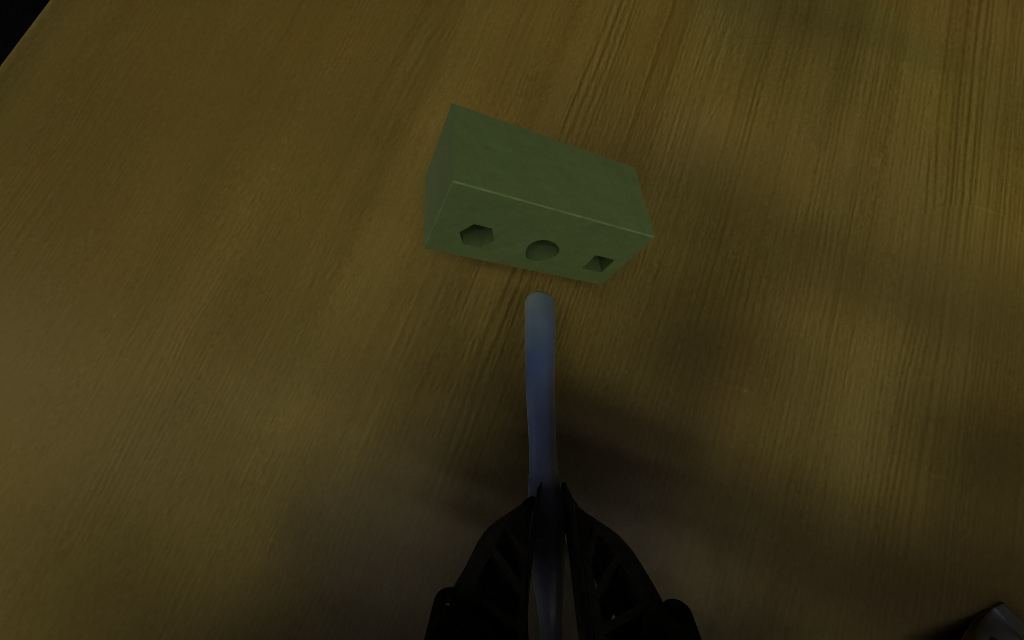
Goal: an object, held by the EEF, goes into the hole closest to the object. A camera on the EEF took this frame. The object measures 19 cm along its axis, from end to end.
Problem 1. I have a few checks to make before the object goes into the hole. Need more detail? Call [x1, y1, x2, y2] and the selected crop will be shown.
[470, 190, 670, 390]
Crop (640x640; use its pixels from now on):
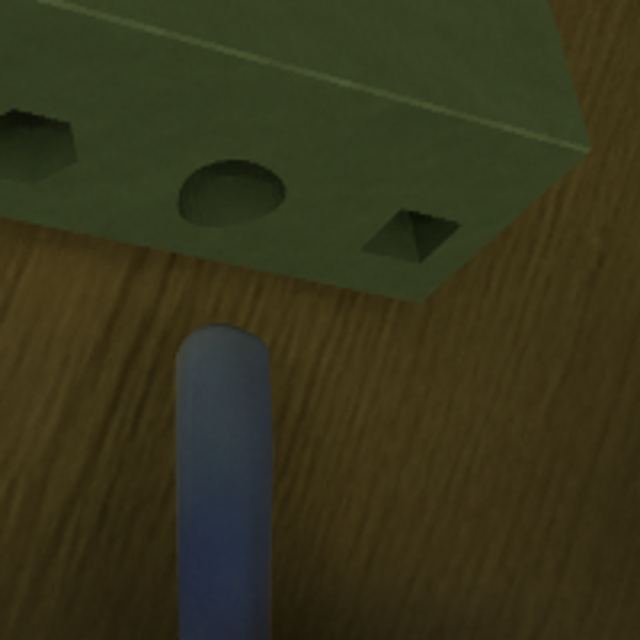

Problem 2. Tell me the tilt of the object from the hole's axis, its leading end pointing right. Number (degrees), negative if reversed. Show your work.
Leading end at (220, 338)
30 mm back along its center line: (224, 517)
If it were straight, that would be at (241, 515)
The difference has a component of 17.4 px left
At about 6.91 px/mm, that's 17.4 / 6.91 = 2.5 mm
Its tail end leans asin(2.5 / 30) = 5° that way, so its leading end points right
Answer: 5

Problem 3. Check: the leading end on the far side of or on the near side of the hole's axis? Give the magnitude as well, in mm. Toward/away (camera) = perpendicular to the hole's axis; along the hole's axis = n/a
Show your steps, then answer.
Leading end at (220, 338), hole at (229, 195)
Gap along the axis ≈ 19.5 mm
Pushed straight in, it lands at (208, 235)
Its miss has a component of 36.3 px to the far side
Scale that way ≈ 3.72 px/mm
Offset = 36.3 / 3.72 = 9.8 mm
Answer: far side, 9.8 mm
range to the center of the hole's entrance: 21.6 cm
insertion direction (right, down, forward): [-0.07, -0.88, 0.47]
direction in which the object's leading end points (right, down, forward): [0.01, -0.89, 0.45]
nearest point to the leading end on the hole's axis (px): (243, 301)
